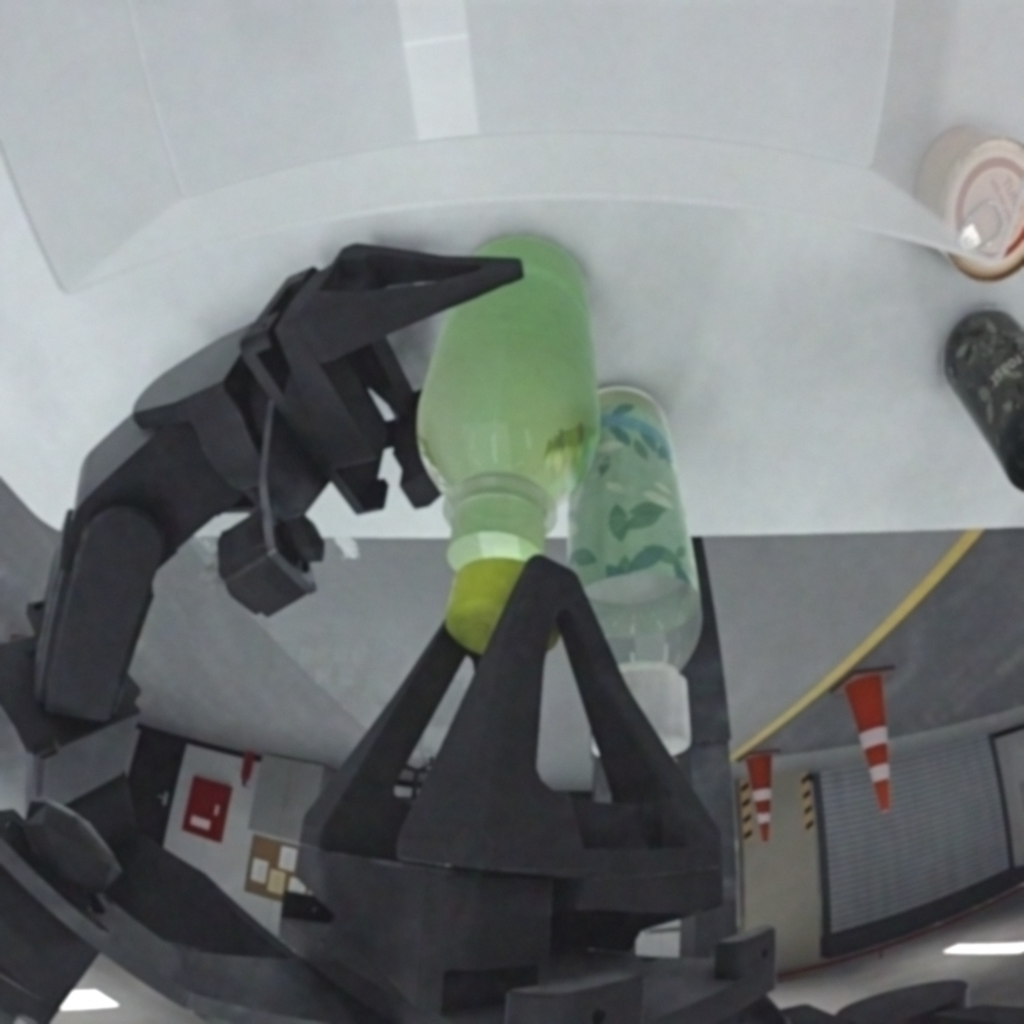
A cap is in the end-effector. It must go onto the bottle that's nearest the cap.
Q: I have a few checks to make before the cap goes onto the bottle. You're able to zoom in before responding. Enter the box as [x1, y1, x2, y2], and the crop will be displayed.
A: [390, 450, 630, 690]
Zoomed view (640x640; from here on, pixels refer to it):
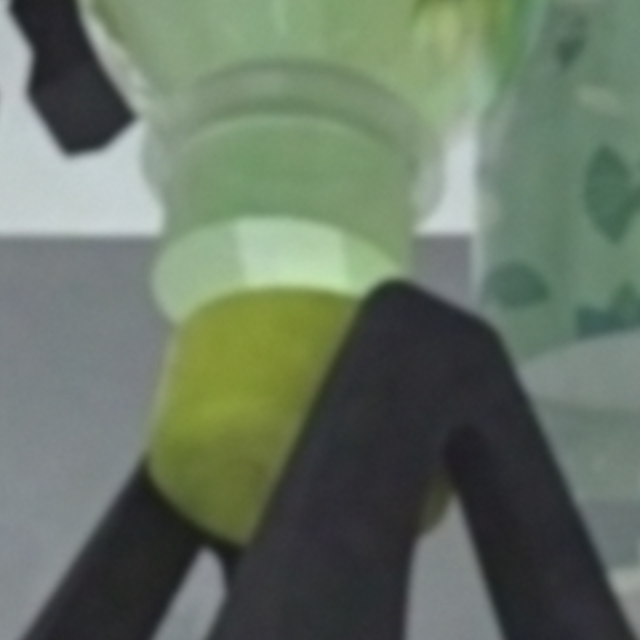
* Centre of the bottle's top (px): [280, 295]
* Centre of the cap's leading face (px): [317, 376]
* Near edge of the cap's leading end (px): [327, 288]
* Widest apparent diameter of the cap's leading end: 300 px
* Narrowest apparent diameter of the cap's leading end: 162 px
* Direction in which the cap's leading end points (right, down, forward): [0.14, -0.74, 0.66]
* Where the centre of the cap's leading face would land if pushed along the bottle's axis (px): [321, 328]
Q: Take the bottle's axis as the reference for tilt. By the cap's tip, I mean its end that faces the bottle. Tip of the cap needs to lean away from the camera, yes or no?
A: No
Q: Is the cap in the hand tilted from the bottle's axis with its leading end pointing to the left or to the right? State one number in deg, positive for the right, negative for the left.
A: 5
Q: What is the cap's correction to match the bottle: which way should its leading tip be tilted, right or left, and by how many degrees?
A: Left, 5 degrees
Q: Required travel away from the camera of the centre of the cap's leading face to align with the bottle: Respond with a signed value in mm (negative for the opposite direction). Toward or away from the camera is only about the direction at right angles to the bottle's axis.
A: -5.5
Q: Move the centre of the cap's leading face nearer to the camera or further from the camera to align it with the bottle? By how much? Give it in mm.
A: 5.5 mm nearer
